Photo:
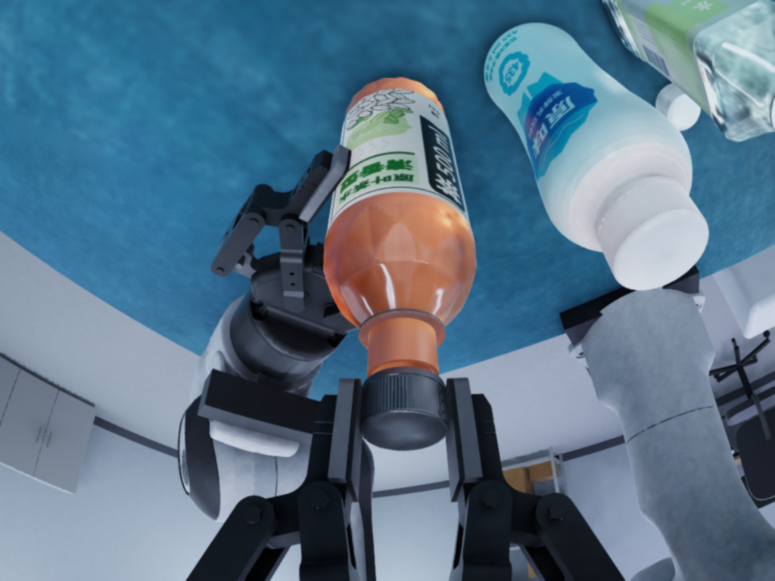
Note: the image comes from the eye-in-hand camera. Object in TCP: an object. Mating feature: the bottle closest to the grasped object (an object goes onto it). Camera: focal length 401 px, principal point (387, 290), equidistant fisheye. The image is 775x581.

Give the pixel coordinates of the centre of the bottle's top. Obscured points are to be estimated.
(403, 376)
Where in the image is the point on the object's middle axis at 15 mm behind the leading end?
(404, 428)
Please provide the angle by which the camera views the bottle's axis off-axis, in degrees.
63°
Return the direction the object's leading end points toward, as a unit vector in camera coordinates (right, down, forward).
[0.01, -0.66, 0.75]
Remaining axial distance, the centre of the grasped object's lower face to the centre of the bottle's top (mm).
3.1 mm
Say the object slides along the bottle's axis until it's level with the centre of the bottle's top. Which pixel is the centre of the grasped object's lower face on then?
(403, 383)
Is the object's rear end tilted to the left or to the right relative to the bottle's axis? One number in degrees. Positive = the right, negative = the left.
-1
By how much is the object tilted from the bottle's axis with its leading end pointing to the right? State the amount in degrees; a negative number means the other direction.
1
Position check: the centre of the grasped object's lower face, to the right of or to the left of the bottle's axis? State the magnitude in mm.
Right, 0.1 mm
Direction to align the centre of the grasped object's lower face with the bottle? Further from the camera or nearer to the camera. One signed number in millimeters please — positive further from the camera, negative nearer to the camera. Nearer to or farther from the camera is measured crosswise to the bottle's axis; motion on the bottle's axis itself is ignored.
-5.4
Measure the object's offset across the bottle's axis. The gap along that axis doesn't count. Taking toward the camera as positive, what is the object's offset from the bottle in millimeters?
-5.4 mm
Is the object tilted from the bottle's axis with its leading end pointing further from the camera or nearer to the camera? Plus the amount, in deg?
Further, 9°
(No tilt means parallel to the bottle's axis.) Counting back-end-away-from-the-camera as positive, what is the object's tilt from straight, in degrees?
-9 degrees
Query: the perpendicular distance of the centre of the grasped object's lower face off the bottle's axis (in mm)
5.4 mm
